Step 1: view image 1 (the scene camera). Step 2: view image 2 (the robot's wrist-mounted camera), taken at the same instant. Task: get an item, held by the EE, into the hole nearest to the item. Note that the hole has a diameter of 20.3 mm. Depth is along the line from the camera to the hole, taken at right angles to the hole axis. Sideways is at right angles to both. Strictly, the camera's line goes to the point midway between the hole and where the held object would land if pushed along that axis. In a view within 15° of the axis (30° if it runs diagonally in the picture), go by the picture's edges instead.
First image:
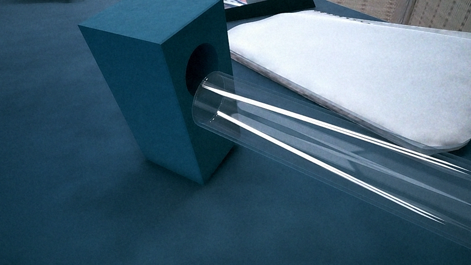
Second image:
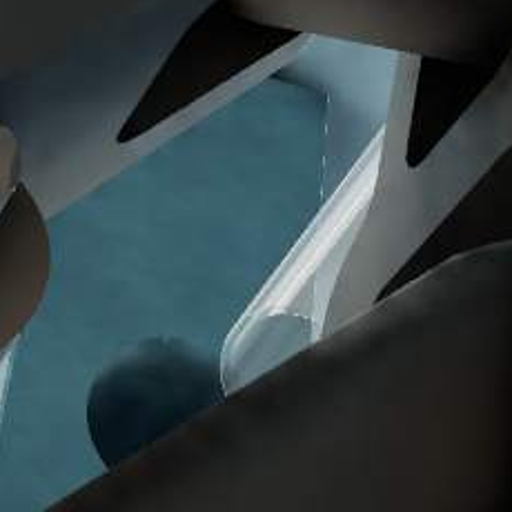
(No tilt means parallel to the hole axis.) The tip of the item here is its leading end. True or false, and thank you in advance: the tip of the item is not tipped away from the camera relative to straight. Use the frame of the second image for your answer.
True

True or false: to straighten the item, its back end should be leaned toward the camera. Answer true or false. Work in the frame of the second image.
true

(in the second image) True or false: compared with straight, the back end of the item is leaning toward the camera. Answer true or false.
false

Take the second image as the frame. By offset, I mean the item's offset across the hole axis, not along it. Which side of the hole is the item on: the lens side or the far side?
the far side

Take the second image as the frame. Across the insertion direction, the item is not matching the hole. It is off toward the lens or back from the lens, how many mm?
Back from the lens, 7 mm.

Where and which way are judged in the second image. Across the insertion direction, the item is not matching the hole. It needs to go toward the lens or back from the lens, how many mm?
Toward the lens, 7 mm.

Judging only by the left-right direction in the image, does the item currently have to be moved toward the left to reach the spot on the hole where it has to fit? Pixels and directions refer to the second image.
Yes

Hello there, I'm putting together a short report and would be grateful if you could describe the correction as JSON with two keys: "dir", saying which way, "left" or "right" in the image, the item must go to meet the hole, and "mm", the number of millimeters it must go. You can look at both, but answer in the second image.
{"dir": "left", "mm": 8}
